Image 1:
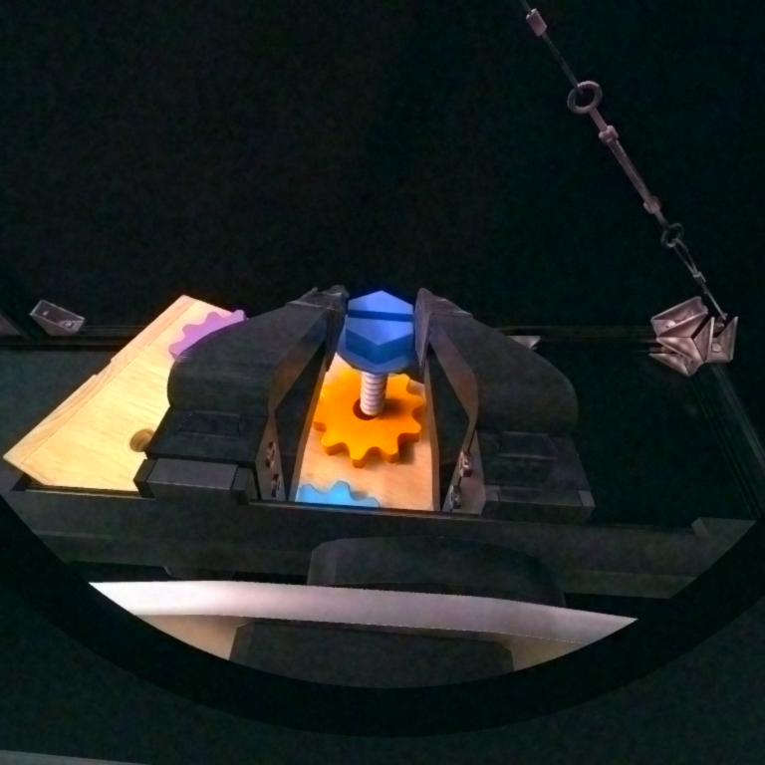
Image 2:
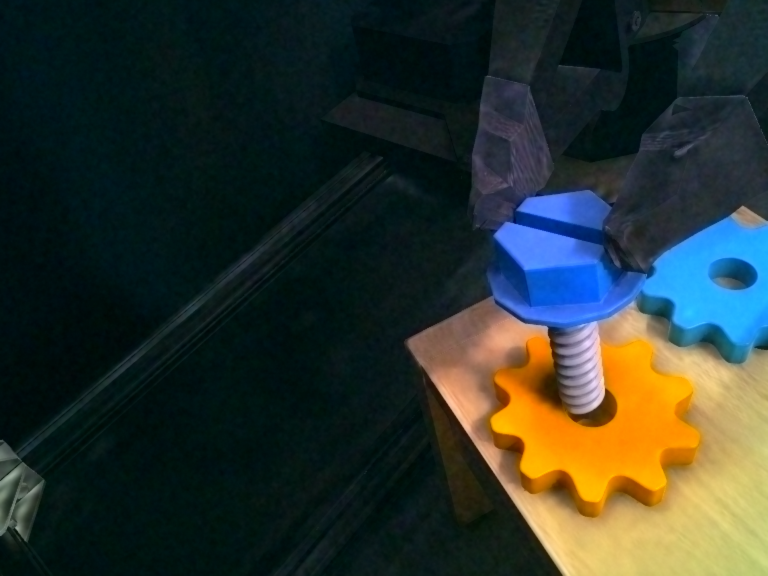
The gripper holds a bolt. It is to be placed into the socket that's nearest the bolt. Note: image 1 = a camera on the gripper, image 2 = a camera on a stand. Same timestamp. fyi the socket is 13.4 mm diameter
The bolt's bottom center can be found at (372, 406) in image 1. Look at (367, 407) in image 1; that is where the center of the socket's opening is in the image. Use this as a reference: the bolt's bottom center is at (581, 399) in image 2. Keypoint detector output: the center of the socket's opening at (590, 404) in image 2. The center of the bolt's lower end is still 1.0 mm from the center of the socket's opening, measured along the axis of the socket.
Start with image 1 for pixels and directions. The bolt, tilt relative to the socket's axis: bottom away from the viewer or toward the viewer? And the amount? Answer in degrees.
1° away
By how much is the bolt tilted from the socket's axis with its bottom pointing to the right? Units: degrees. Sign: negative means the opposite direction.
-7
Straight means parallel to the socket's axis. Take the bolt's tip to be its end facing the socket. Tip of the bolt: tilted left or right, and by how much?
Left by 7°
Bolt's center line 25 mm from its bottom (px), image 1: (375, 373)
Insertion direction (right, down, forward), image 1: [0.05, 0.59, 0.80]
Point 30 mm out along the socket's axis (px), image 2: (594, 335)
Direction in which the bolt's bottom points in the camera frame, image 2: [0.29, 0.71, 0.64]
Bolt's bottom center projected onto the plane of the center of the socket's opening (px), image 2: (581, 401)
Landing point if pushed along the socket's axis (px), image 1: (372, 407)
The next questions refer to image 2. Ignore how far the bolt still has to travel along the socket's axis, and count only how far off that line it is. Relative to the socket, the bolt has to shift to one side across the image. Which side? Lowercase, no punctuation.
right
